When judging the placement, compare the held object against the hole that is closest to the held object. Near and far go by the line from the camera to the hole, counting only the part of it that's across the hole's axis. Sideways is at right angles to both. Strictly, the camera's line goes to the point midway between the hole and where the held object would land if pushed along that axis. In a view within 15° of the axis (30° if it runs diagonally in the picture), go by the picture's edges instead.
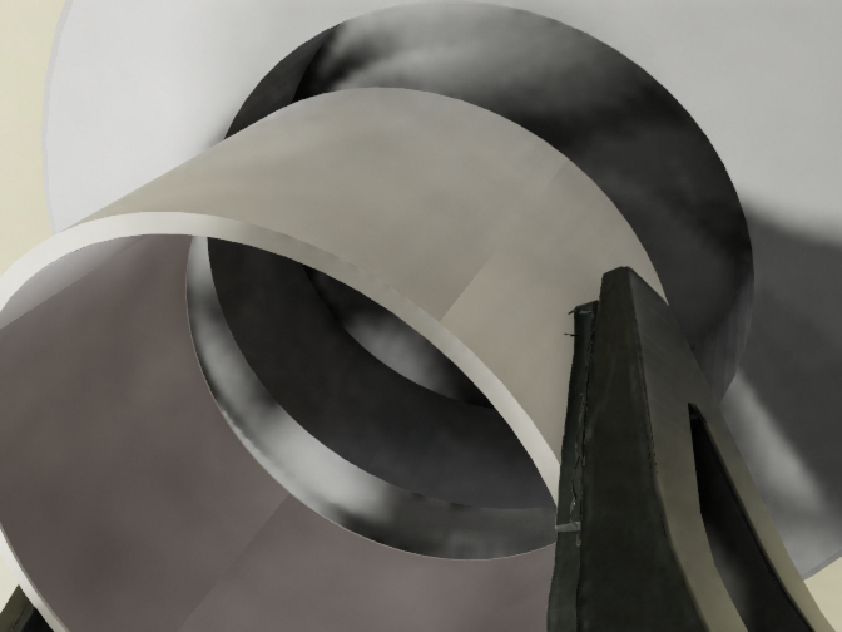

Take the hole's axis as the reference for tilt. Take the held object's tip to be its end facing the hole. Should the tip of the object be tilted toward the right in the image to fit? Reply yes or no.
no
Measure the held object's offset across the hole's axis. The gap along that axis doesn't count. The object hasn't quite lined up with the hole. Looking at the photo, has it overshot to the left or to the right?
It has overshot to the left.
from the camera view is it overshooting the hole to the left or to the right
to the left
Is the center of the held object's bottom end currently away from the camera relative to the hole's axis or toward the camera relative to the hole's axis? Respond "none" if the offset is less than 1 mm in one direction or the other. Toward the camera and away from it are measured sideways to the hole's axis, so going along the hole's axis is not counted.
Away
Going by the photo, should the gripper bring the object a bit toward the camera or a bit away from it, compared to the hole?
A bit toward the camera, 12.7 mm.
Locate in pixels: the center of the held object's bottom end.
[403, 356]
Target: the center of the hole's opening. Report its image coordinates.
[457, 289]
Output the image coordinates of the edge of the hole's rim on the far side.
[354, 465]
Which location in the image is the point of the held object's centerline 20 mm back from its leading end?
[348, 424]
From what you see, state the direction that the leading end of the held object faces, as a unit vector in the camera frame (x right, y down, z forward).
[0.39, -0.46, 0.80]
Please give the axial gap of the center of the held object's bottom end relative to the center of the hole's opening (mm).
3.7
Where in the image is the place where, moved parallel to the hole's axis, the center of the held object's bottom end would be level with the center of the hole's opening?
[410, 343]
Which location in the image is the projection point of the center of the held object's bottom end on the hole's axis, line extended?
[451, 300]
